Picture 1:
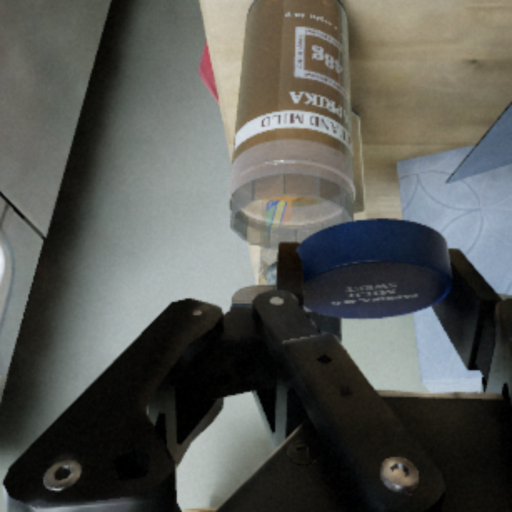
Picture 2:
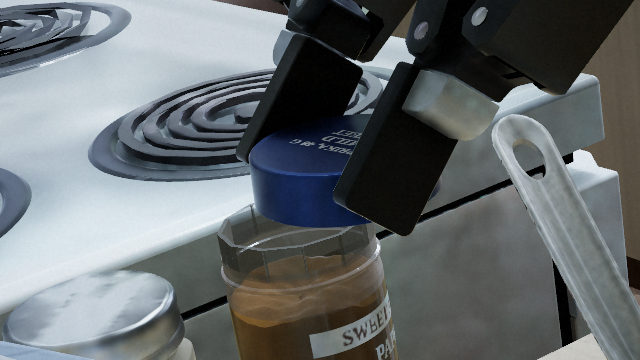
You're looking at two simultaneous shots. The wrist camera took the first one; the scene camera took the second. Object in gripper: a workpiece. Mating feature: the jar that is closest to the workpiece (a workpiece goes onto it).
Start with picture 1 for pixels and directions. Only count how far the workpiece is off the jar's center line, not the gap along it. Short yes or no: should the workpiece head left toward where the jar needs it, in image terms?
Yes

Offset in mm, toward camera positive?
2 mm

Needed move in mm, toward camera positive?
-2 mm

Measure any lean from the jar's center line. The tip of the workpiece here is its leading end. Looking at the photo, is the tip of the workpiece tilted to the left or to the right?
To the left.

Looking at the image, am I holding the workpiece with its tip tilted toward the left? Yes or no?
Yes

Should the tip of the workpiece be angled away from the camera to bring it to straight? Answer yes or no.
no

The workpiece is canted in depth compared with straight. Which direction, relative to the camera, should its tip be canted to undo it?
Toward the camera

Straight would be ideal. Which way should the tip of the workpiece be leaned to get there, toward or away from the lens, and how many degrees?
Toward the lens, 2°
